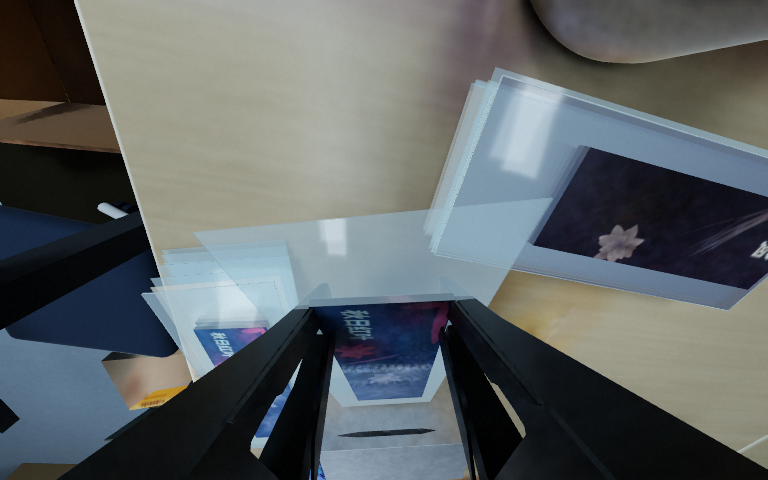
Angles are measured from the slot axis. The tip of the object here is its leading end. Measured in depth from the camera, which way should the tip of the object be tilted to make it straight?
Toward the camera
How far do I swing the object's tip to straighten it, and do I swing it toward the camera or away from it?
18°, toward the camera
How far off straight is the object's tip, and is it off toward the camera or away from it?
18°, away from the camera
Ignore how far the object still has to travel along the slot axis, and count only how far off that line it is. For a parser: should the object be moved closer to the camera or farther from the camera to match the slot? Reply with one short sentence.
It should be moved closer to the camera.
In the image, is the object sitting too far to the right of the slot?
Yes
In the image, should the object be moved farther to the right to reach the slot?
No
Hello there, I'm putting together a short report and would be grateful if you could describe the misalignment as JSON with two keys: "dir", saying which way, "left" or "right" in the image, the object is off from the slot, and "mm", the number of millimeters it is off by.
{"dir": "right", "mm": 1.2}
